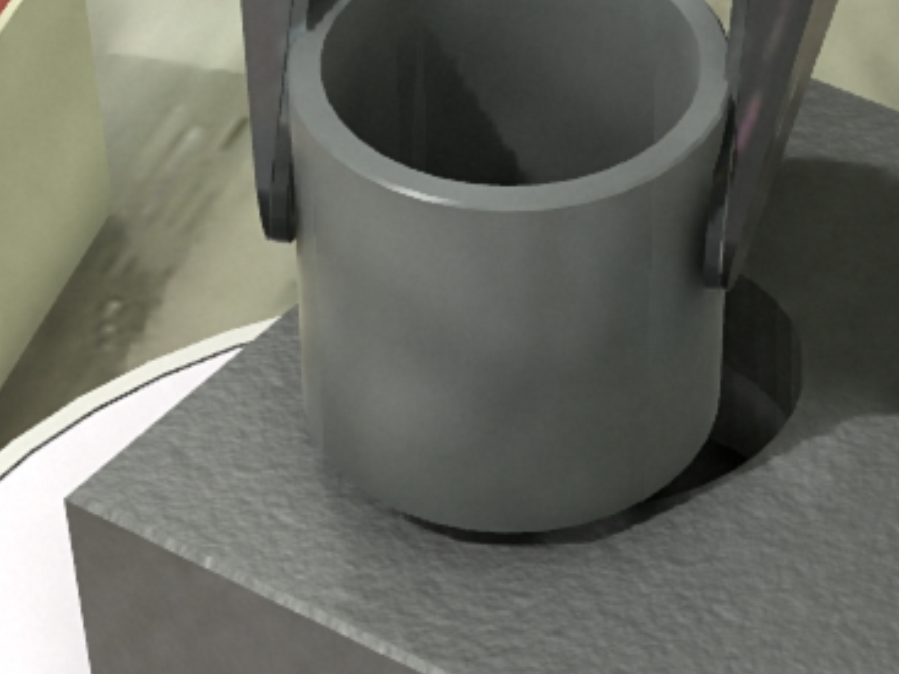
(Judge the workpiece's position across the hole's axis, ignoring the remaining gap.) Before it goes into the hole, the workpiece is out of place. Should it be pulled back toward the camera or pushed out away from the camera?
Pushed out
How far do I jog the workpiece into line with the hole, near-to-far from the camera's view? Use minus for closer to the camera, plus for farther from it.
+5.5 mm
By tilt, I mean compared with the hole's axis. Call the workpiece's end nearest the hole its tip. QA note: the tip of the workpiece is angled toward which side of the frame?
Left
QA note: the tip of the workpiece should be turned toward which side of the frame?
Right
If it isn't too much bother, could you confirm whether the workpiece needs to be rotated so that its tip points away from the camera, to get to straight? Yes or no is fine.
No
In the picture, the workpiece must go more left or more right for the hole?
More right
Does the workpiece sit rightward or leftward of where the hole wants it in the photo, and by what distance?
Leftward, 6.8 mm
